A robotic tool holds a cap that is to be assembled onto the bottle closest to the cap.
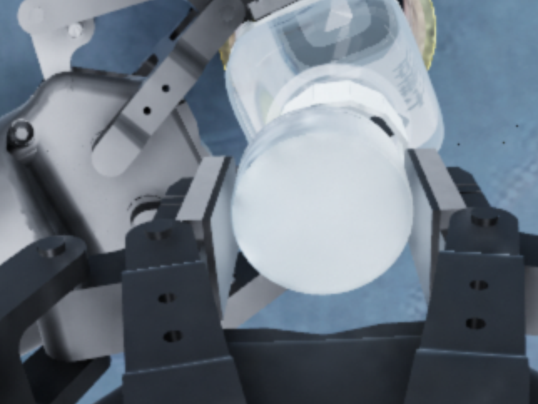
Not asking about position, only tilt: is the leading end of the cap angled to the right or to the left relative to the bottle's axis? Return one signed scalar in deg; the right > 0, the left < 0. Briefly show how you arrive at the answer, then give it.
Leading end at (321, 186)
10 mm back along its center line: (321, 203)
If it were straight, that would be at (321, 206)
The difference has a component of 0.2 px to the right
At about 4.41 px/mm, that's 0.2 / 4.41 = 0.0 mm
Its rear end leans asin(0.0 / 10) = 0° that way
So: 0
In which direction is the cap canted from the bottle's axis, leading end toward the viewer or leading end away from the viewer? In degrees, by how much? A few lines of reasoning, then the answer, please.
Leading end at (321, 186)
10 mm back along its center line: (321, 203)
If it were straight, that would be at (321, 206)
The difference has a component of 3.0 px toward the viewer
At about 3.85 px/mm, that's 3.0 / 3.85 = 0.8 mm
Its rear end leans asin(0.8 / 10) = 5° that way, so its leading end points away from the viewer
So: away, 5°
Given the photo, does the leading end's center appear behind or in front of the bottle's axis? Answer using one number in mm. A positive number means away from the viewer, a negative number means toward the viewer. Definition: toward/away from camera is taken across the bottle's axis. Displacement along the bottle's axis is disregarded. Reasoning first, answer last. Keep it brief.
Leading end at (321, 186), bottle at (340, 167)
Gap along the axis ≈ 3.1 mm
Pushed straight on, it lands at (321, 180)
Its miss has a component of 12.4 px away from the viewer
Scale that way ≈ 3.68 px/mm
Offset = 12.4 / 3.68 = 3.4 mm
So: 3.4
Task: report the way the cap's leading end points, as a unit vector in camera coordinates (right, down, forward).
[-0.04, -0.33, 0.94]
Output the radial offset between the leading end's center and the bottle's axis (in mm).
5.8 mm
